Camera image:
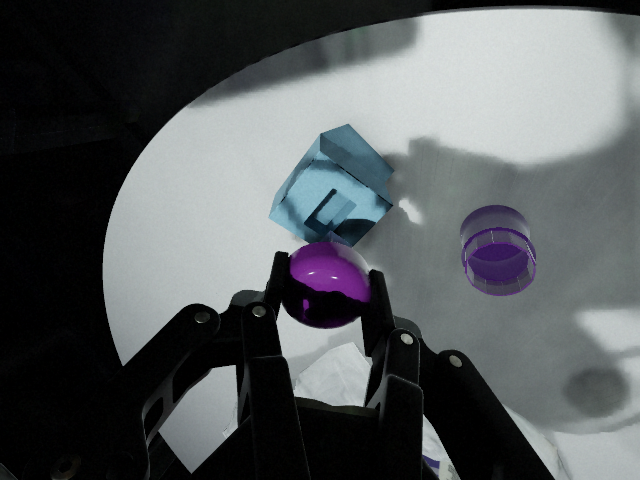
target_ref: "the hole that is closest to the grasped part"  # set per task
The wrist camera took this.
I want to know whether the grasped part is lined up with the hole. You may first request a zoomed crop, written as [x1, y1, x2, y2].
[240, 180, 410, 350]
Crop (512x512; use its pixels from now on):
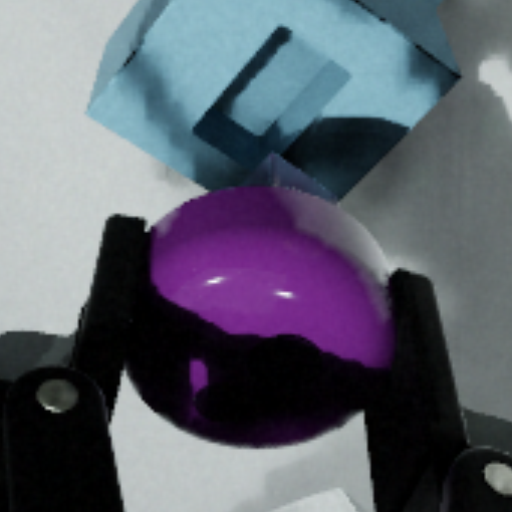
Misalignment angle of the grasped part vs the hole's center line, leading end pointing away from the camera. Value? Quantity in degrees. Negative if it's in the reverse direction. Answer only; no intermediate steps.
0
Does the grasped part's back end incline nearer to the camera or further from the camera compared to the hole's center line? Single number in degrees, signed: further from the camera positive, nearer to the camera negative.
0
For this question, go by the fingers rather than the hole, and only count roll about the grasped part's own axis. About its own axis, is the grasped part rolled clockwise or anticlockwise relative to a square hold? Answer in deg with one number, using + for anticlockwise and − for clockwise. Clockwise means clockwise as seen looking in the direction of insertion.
-24
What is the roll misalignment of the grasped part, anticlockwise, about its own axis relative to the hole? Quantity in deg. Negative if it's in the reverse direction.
-2
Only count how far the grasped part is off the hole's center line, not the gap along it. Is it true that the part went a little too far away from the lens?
Yes
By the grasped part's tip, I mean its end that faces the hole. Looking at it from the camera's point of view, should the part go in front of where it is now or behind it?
front
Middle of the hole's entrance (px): (269, 104)
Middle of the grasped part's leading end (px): (257, 220)
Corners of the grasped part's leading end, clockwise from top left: (272, 148), (339, 195), (244, 286), (178, 245)
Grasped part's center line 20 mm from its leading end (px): (257, 290)
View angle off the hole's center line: 29°
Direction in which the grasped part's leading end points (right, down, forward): [0.02, -0.56, 0.83]
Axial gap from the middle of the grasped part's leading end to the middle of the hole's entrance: 26 mm
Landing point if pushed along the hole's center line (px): (257, 146)
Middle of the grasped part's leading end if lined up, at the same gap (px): (272, 175)
